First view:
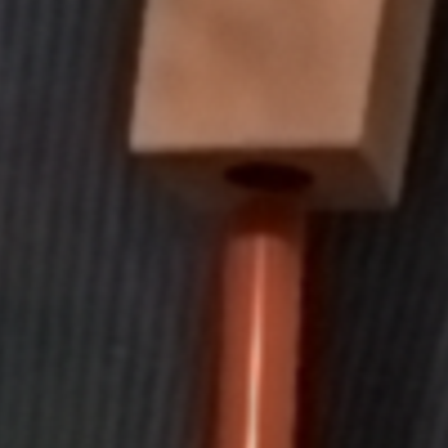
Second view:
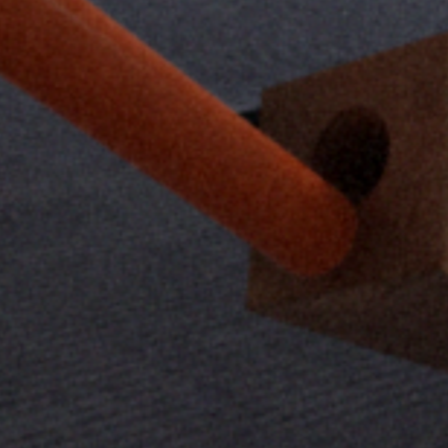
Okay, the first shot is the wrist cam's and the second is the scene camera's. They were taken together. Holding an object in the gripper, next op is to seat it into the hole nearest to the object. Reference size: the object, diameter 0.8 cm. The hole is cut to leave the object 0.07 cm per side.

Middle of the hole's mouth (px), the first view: (268, 177)
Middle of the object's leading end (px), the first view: (266, 211)
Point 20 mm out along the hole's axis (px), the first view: (236, 388)
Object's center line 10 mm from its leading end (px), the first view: (261, 308)
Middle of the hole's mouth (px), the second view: (348, 157)
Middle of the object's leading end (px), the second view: (318, 234)
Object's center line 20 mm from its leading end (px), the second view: (175, 131)
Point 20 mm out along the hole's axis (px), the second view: (178, 87)
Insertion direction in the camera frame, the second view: [0.69, 0.32, 0.65]
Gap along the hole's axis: 1 mm
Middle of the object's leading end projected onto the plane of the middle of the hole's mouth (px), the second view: (329, 238)
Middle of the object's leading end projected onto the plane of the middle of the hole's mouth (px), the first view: (268, 197)
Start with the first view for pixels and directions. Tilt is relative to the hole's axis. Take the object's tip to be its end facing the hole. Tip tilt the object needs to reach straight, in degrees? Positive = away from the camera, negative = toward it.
-10°
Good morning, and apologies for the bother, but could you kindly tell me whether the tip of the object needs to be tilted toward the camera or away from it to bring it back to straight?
Toward
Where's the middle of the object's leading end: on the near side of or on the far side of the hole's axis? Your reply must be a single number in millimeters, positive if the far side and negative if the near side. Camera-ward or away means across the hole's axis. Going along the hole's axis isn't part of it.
7
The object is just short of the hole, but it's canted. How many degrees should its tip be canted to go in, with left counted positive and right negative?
-6°
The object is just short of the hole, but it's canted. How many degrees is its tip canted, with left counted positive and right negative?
+6°
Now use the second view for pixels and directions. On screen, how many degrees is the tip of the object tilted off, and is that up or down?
11°, down
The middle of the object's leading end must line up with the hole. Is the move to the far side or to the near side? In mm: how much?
Far side, 1 mm
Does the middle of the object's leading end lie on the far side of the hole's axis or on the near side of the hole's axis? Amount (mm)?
Near side, 1 mm
